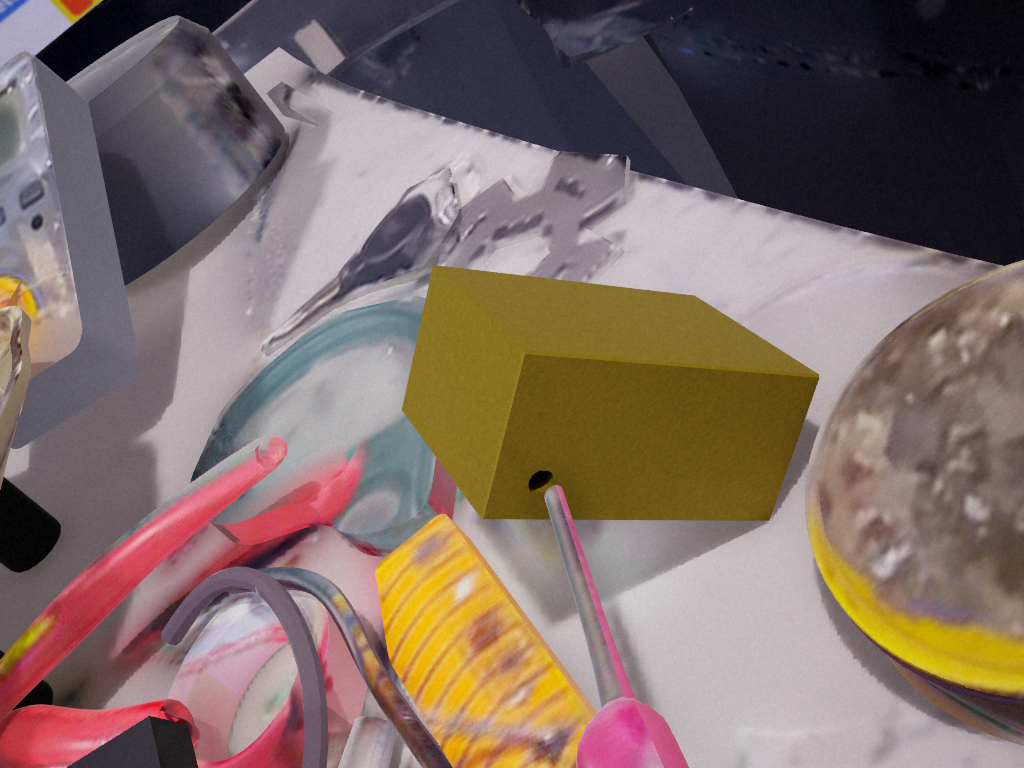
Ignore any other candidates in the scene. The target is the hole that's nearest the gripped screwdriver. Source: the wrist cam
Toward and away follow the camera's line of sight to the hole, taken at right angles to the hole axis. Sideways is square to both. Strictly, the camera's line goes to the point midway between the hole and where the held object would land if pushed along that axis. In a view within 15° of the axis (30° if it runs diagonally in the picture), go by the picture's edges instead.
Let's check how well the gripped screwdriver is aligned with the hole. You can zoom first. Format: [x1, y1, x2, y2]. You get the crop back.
[510, 420, 680, 590]
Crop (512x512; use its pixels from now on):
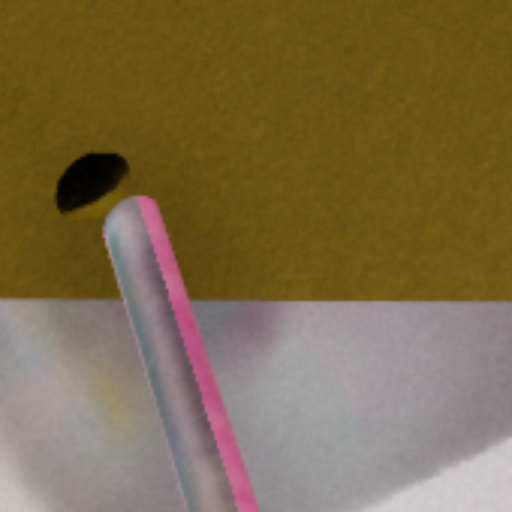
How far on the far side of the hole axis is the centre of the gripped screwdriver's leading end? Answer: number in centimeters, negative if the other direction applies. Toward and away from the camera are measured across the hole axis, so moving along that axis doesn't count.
-0.01
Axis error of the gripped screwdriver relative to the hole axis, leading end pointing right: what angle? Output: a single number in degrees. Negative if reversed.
13
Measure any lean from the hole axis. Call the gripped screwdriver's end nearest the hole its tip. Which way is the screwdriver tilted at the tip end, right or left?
Right
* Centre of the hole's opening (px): [93, 186]
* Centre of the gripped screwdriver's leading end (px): [130, 220]
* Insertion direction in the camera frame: [-0.39, -0.40, 0.83]
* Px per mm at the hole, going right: 15.9
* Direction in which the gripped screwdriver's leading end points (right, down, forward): [-0.18, -0.49, 0.85]
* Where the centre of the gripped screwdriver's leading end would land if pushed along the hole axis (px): [96, 181]
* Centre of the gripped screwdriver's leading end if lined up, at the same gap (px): [126, 225]
